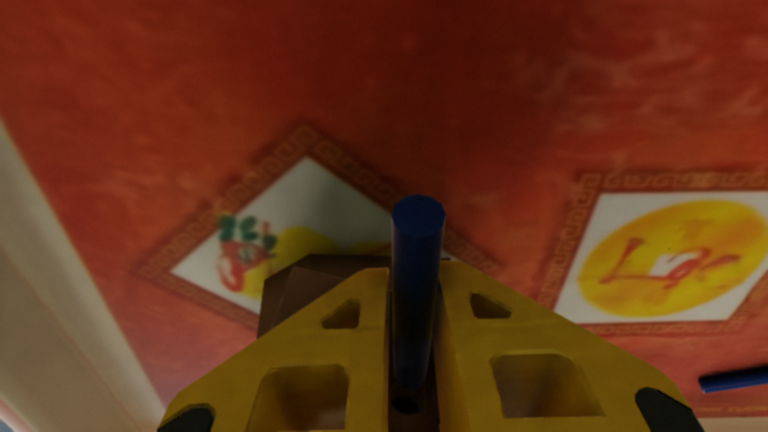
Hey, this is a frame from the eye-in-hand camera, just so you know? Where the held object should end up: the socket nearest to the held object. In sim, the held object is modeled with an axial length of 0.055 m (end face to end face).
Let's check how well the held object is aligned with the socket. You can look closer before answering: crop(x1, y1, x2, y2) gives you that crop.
crop(350, 292, 490, 432)
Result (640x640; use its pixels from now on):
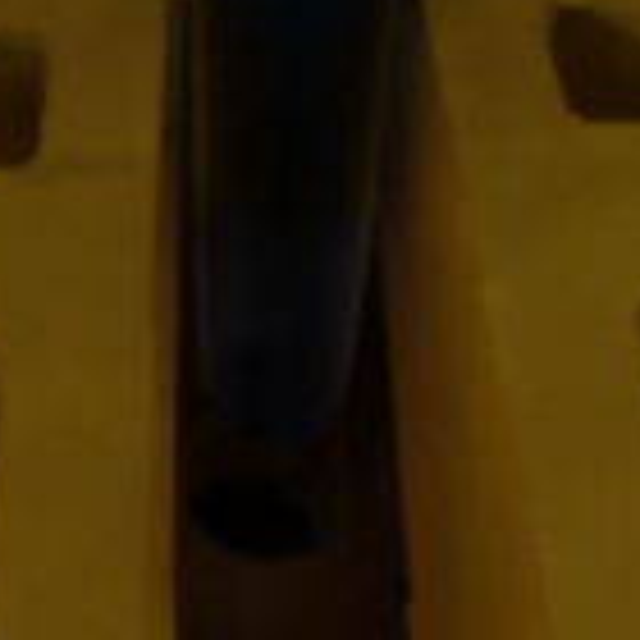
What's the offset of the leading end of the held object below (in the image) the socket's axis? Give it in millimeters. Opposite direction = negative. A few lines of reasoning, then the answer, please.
Leading end at (275, 375), socket at (267, 468)
Gap along the axis ≈ 2.2 mm
Pushed straight in, it lands at (272, 388)
Its miss has a component of 80.4 px toward the top of the picture
Scale that way ≈ 22.5 px/mm
Offset = 80.4 / 22.5 = 3.6 mm
=> -3.6
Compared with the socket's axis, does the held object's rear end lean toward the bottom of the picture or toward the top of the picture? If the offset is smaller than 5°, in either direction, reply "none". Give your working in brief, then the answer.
Leading end at (275, 375)
30 mm back along its center line: (292, 59)
If it were straight, that would be at (336, 152)
The difference has a component of 94.9 px toward the top of the picture
At about 27.1 px/mm, that's 94.9 / 27.1 = 3.5 mm
Its rear end leans asin(3.5 / 30) = 7° that way, so its leading end points toward the bottom of the picture
=> up
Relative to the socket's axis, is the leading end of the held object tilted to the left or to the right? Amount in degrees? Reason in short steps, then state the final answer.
Leading end at (275, 375)
30 mm back along its center line: (292, 59)
If it were straight, that would be at (336, 152)
The difference has a component of 40.8 px to the left
At about 28.37 px/mm, that's 40.8 / 28.37 = 1.4 mm
Its rear end leans asin(1.4 / 30) = 3° that way, so its leading end points to the right
=> 3° right
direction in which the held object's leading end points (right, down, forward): [0.02, 0.59, 0.80]
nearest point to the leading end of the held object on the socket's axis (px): (270, 457)
